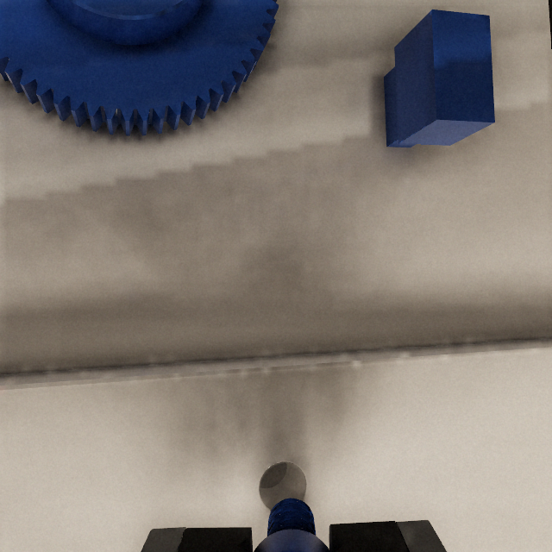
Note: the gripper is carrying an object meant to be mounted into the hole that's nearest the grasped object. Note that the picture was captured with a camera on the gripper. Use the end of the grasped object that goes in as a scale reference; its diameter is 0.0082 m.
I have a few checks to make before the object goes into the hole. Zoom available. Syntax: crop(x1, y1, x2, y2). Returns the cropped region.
crop(250, 412, 390, 552)
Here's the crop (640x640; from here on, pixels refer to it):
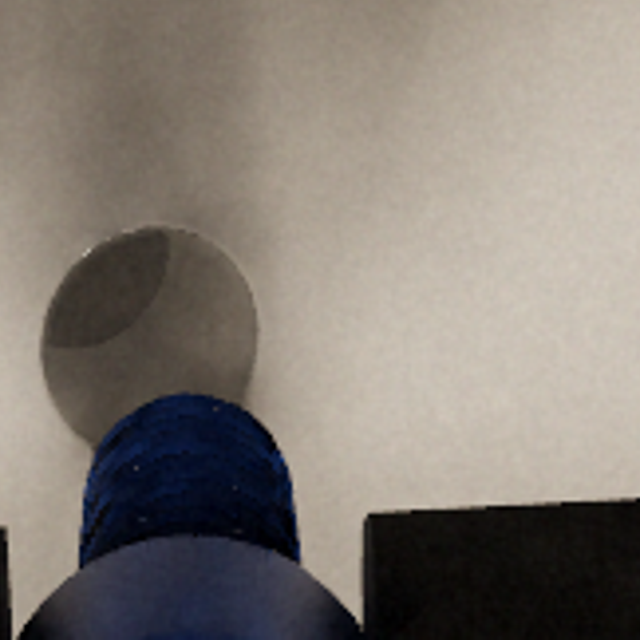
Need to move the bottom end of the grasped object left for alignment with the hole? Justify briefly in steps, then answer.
Leading end at (188, 494), hole at (151, 342)
Gap along the axis ≈ 3.3 mm
Pushed straight in, it lands at (166, 464)
Its miss has a component of 15.0 px right
Scale that way ≈ 23.77 px/mm
Offset = 15.0 / 23.77 = 0.6 mm
So: Yes
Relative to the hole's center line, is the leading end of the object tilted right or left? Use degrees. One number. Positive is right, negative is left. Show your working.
Leading end at (188, 494)
10 mm back along its center line: (190, 599)
If it were straight, that would be at (262, 595)
The difference has a component of 70.1 px left
At about 27.01 px/mm, that's 70.1 / 27.01 = 2.6 mm
Its back end leans asin(2.6 / 10) = 15° that way, so its leading end points right
So: +15
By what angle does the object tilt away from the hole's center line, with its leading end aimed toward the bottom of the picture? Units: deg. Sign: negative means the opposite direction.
0
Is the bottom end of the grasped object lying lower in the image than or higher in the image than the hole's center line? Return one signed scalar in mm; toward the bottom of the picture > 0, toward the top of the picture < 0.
+4.9
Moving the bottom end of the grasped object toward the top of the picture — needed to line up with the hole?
Yes
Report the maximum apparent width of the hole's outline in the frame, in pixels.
229 px
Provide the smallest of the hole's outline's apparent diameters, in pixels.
207 px
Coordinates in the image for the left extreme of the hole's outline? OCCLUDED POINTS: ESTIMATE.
(43, 351)
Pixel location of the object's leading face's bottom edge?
(188, 602)
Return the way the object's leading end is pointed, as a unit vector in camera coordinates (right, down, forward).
[0.02, 0.06, 1.00]
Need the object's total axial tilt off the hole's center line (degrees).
15 deg
